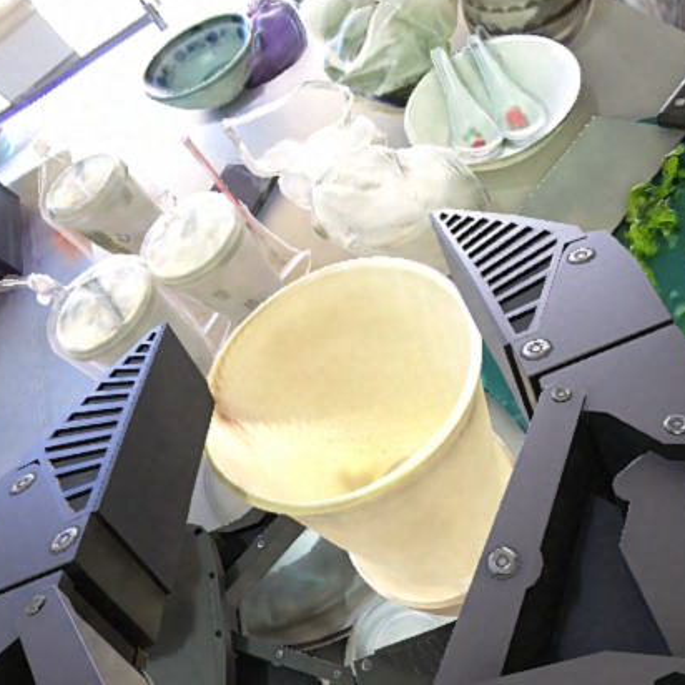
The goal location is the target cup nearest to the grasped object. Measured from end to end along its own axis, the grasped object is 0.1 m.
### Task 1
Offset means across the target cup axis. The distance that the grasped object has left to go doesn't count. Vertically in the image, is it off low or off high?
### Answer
Low
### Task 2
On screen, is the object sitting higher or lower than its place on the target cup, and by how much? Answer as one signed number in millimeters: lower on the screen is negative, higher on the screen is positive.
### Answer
-10.7 mm
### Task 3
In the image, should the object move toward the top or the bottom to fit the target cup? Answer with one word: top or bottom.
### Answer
top
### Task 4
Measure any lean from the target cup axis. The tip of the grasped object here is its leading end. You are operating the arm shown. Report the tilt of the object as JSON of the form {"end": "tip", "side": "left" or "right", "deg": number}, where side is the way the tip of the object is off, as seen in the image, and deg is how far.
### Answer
{"end": "tip", "side": "left", "deg": 2}
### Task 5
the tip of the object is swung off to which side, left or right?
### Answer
left
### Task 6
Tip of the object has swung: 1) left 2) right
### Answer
1
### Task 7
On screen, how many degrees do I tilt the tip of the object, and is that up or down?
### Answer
9°, up
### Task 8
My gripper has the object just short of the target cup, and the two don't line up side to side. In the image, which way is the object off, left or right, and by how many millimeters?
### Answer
Right, 9.4 mm
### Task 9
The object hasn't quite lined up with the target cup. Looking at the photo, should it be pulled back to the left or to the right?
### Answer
It should be pulled back to the left.
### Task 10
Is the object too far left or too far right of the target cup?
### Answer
right
